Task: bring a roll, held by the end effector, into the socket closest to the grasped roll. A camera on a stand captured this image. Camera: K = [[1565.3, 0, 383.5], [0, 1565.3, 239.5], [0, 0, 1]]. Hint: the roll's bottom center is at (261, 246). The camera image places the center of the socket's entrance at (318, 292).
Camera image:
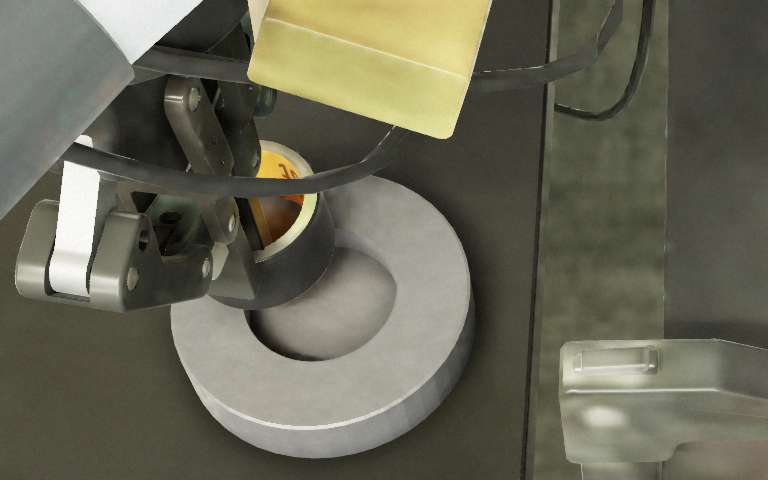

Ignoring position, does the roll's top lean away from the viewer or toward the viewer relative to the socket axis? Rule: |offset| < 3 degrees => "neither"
neither

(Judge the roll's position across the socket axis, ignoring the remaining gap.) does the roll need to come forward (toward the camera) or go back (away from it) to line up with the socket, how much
forward, 22.3 mm

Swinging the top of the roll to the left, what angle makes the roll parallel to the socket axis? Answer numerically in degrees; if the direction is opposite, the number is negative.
-1

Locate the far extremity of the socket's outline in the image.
(297, 232)

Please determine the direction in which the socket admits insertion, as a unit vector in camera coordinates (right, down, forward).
[0.14, 0.56, 0.82]

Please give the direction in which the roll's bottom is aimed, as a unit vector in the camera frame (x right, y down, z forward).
[0.16, 0.56, 0.81]

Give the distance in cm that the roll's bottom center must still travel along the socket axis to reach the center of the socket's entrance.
0.15 cm

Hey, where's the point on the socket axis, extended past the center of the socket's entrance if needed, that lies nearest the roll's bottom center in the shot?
(317, 290)

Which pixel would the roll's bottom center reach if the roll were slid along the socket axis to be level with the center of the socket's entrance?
(262, 249)

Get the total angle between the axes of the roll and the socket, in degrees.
1
